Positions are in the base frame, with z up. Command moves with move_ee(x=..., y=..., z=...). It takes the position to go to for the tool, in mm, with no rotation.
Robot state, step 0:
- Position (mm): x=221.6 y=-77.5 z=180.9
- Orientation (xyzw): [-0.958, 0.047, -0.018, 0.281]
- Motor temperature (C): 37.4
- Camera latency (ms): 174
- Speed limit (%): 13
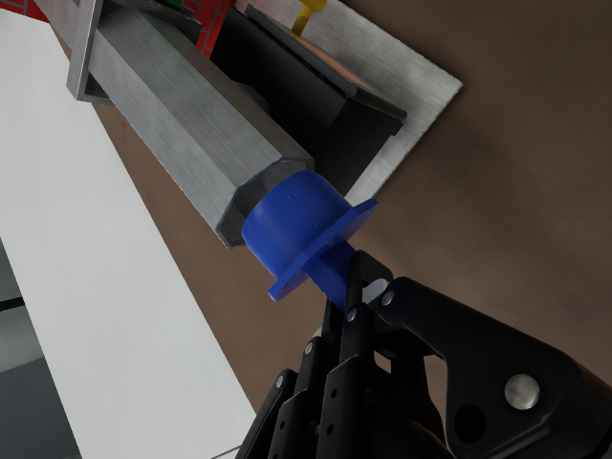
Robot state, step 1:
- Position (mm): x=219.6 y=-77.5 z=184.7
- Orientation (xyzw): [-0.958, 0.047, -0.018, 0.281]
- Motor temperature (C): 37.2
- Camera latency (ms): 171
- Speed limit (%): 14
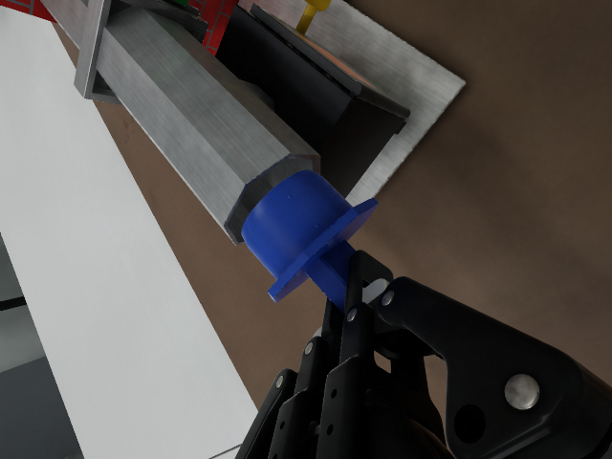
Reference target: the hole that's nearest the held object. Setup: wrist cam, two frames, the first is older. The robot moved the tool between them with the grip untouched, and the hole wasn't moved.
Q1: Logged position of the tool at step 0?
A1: x=221.6 y=-77.5 z=180.9
